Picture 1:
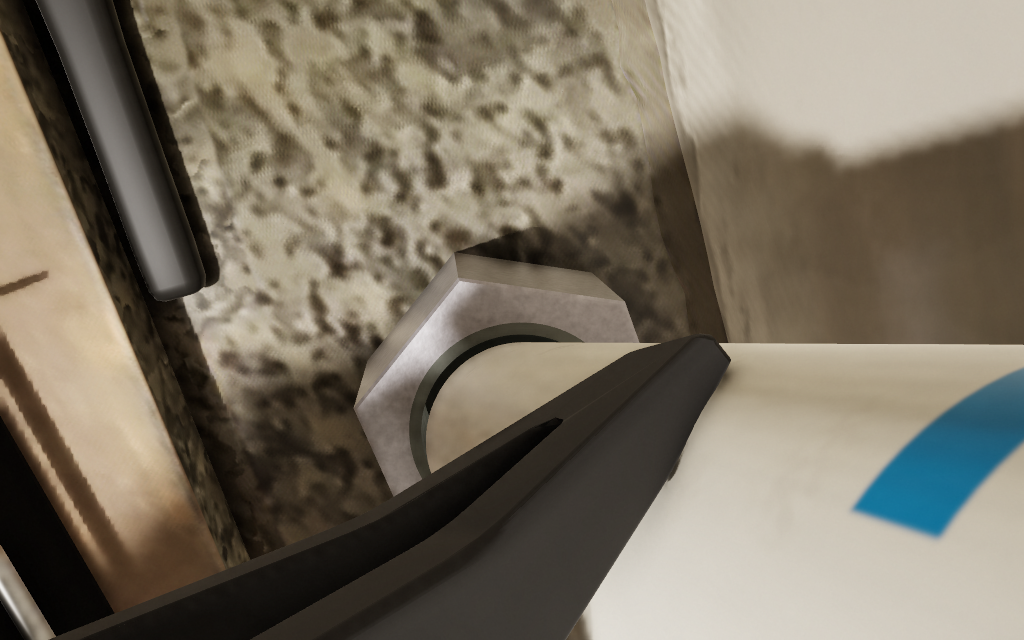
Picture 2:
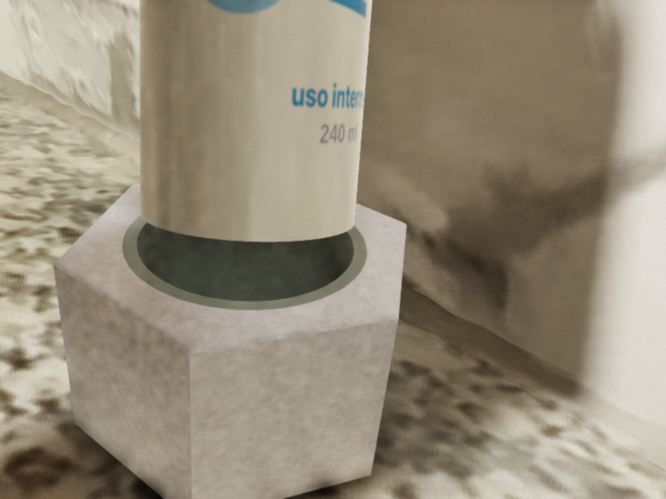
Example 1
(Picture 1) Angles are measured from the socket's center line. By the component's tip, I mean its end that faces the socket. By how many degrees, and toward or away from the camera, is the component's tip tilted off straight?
11 degrees, away from the camera.
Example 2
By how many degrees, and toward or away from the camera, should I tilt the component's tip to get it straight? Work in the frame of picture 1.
11 degrees, toward the camera.
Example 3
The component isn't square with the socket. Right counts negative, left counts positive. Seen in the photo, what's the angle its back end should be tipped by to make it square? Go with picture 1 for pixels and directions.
10°
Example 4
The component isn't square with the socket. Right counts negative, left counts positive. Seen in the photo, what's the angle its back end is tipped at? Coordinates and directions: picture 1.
-10°
